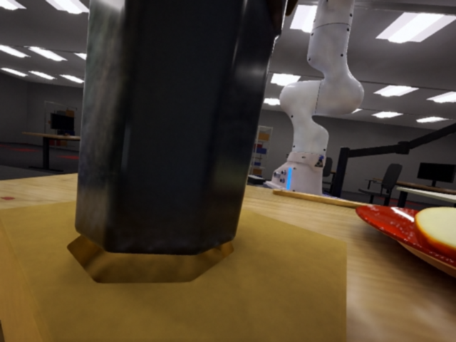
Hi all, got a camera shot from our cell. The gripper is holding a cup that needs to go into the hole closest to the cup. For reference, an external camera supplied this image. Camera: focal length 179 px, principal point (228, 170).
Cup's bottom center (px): (165, 227)
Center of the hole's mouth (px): (163, 233)
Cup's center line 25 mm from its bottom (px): (174, 163)
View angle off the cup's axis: 74°
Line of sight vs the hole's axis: 64°
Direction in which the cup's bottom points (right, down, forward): [-0.13, 0.99, -0.05]
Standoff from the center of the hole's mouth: 4 mm
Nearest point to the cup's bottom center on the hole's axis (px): (164, 223)
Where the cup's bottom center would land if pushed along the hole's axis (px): (164, 238)
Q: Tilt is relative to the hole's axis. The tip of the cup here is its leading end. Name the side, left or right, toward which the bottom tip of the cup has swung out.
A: left
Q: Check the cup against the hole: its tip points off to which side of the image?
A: Left
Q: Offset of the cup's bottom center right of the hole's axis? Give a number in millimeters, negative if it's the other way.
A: 1
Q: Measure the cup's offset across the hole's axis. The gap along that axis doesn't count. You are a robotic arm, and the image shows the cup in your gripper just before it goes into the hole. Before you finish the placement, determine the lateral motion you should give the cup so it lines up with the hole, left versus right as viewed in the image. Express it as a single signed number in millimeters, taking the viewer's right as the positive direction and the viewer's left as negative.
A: -1 mm
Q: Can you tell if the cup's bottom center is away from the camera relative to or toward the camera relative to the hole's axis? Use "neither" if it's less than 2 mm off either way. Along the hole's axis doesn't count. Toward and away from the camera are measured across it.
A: Toward
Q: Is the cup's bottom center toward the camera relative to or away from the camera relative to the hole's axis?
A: Toward
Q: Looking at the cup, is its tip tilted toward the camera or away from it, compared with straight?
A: toward
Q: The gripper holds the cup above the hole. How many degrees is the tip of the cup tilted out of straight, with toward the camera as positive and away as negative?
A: +8°
